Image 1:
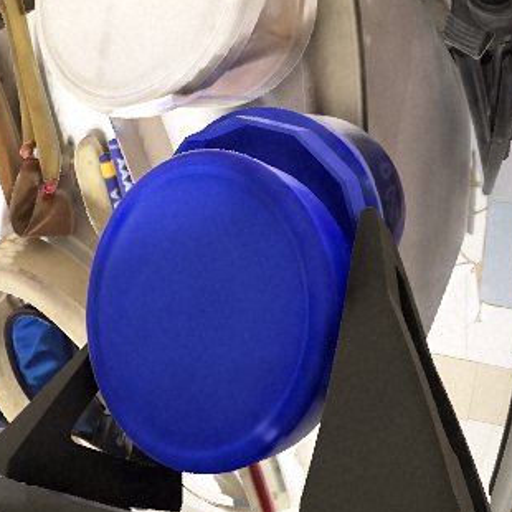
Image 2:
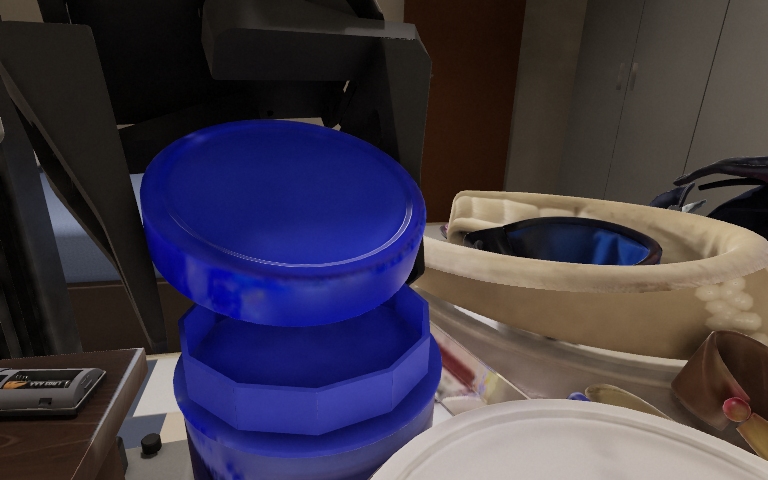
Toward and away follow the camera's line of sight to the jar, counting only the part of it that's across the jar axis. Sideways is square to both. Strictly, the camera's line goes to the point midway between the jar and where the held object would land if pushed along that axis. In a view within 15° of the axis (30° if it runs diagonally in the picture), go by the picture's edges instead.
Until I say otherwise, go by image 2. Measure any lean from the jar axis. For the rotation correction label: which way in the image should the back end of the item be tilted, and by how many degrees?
Left, 7°

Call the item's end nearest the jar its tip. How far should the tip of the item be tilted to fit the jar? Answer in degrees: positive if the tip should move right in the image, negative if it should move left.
+7°

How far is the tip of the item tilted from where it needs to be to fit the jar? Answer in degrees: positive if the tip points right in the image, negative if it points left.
-7°

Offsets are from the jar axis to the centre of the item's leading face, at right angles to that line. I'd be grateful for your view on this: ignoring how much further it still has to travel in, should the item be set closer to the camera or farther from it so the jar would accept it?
closer

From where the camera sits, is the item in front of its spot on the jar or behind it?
behind

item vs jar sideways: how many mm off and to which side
4.4 mm, left

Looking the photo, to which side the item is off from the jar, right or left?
Left

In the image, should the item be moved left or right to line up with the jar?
Right

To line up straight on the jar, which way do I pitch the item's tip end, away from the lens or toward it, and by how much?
Toward the lens, 20°

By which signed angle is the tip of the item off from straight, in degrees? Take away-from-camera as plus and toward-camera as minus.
+20°

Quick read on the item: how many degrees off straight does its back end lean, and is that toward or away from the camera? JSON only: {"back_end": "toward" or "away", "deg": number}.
{"back_end": "toward", "deg": 20}
